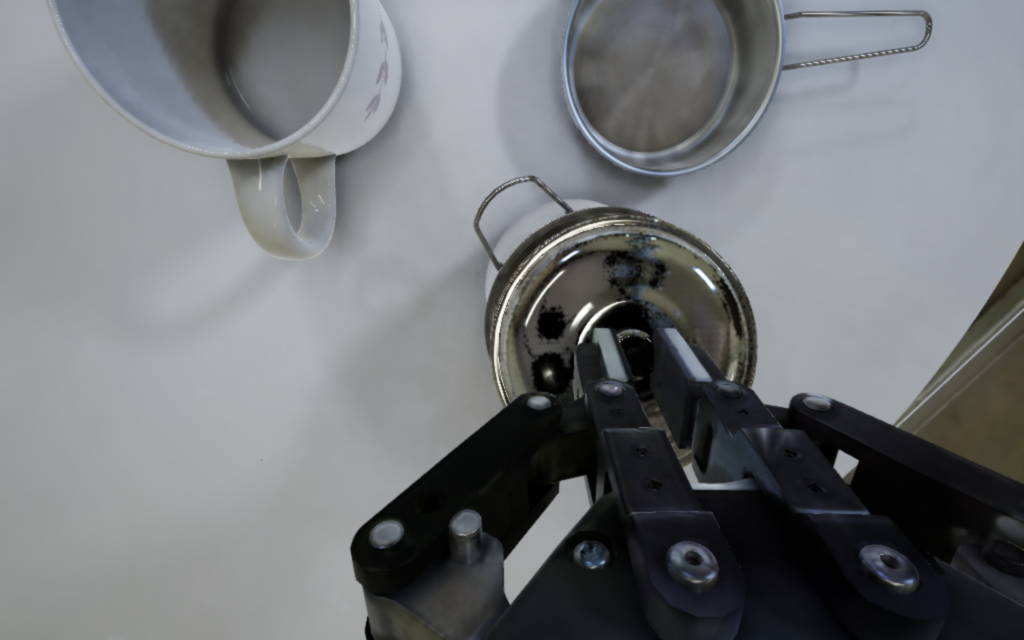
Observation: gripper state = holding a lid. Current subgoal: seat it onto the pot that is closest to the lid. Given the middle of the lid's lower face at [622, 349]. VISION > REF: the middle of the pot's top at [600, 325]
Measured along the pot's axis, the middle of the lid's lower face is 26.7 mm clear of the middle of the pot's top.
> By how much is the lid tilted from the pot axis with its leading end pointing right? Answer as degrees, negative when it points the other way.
+5.8

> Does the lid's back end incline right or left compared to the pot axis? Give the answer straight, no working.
left

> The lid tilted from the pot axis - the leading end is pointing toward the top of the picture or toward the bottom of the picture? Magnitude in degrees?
down, 15.7°

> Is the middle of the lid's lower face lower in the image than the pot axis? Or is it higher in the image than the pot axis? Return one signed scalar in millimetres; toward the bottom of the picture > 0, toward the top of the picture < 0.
+0.2
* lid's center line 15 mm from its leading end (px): [631, 354]
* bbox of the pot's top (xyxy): [484, 206, 713, 426]
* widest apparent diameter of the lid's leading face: 268 px
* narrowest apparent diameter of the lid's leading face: 263 px
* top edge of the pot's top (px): [608, 205]
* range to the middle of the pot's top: 20.8 cm
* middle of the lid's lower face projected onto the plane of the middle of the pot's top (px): [603, 325]
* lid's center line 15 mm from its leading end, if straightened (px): [635, 366]
